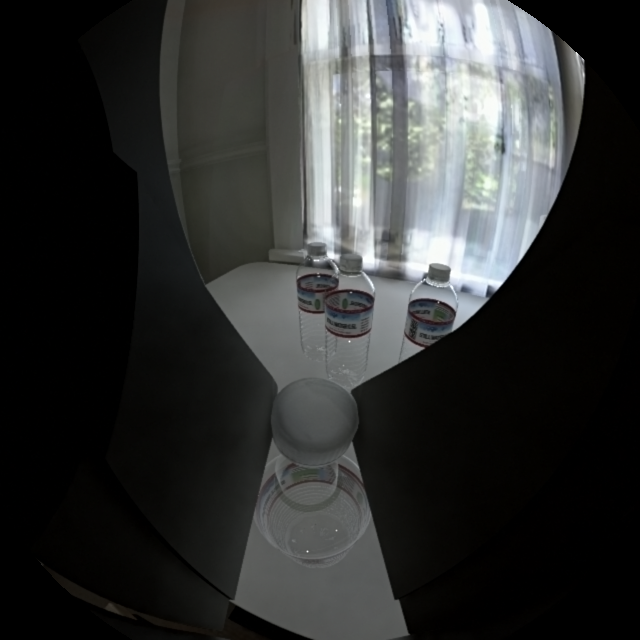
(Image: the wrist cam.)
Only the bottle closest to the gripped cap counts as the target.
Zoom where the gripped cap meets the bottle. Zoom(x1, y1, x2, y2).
zoom(220, 350, 430, 560)
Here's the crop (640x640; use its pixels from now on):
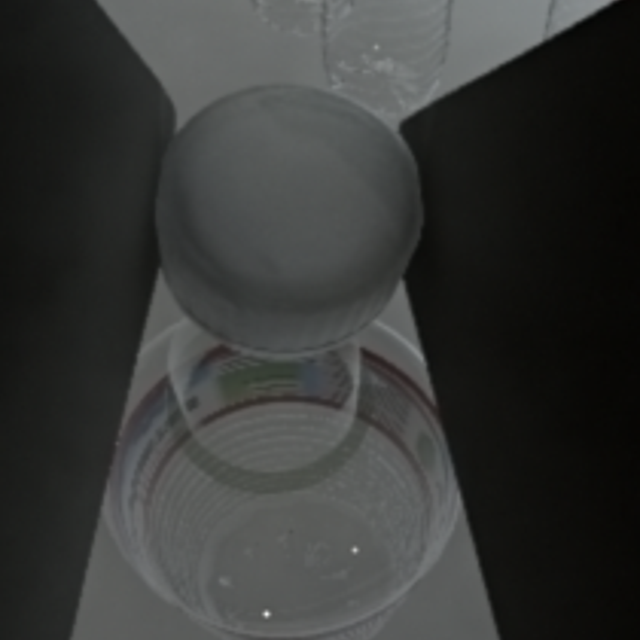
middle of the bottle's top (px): (269, 395)
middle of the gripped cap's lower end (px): (281, 244)
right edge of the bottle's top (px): (374, 384)
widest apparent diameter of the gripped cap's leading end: 244 px
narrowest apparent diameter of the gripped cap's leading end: 213 px
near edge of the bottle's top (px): (279, 491)
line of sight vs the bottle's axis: 23 deg
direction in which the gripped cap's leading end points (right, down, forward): [-0.10, 0.76, 0.64]
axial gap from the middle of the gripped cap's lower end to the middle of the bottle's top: 29.9 mm
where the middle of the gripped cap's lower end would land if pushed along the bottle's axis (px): (289, 353)

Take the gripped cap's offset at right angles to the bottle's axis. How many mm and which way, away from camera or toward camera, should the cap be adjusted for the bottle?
6.6 mm toward the camera.

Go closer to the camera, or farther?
Closer.

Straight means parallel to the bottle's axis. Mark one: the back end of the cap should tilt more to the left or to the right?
left

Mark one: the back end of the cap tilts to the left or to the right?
right

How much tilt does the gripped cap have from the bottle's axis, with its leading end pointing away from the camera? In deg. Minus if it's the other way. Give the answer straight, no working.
+9

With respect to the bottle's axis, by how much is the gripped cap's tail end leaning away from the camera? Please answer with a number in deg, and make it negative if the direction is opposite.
-9

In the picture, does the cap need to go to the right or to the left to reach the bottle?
It needs to go to the left.
